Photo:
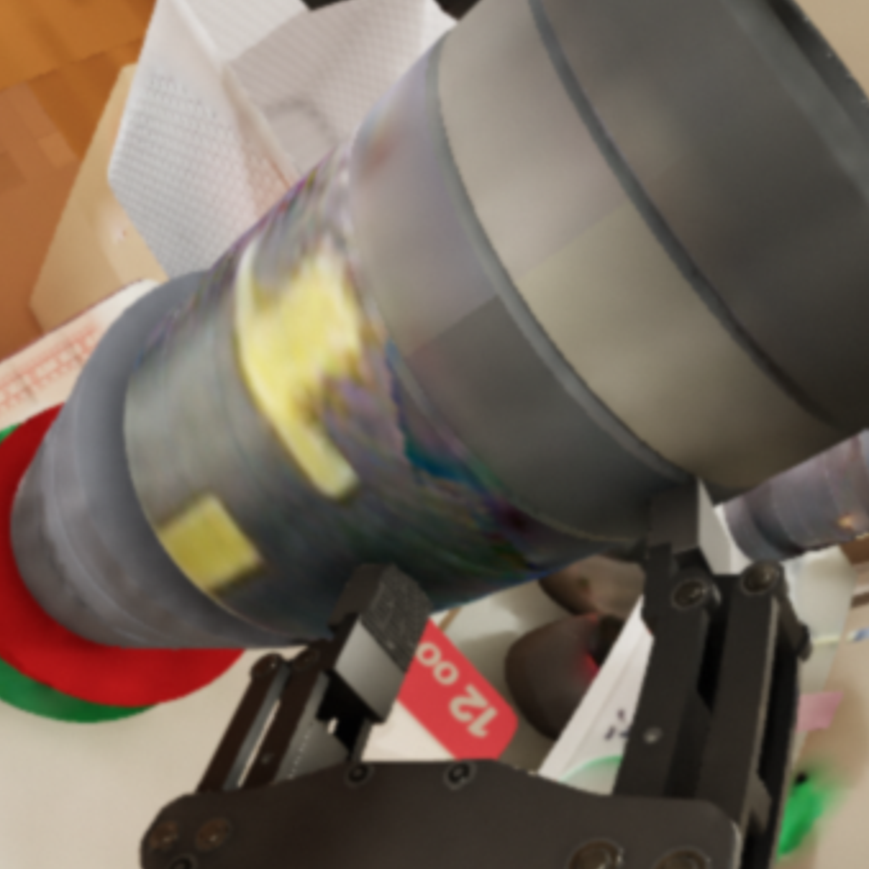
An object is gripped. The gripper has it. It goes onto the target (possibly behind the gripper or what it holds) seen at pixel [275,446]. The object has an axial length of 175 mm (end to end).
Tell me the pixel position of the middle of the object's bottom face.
(301,452)
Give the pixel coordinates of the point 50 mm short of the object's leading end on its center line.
(409,386)
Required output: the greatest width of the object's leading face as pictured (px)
377 px
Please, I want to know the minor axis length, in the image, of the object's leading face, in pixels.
295 px
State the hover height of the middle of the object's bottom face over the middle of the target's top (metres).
0.0155 m
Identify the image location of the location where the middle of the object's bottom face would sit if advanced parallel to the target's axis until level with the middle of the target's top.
(280,464)
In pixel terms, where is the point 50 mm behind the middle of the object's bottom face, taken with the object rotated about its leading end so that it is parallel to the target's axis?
(388,402)
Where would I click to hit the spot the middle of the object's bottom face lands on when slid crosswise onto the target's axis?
(296,434)
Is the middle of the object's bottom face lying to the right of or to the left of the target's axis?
Right
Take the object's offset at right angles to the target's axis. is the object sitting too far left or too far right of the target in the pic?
too far right
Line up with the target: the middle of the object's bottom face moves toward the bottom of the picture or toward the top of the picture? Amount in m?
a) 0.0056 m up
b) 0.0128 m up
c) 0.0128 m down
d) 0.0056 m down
a
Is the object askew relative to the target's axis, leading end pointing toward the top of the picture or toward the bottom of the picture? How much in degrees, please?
Down, 7°
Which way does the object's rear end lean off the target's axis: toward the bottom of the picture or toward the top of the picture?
Up
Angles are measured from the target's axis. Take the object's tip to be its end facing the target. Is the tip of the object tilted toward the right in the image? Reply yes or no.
no
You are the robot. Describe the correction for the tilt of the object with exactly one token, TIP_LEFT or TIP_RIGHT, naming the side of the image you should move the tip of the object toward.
TIP_RIGHT
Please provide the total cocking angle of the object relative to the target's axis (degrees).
10°
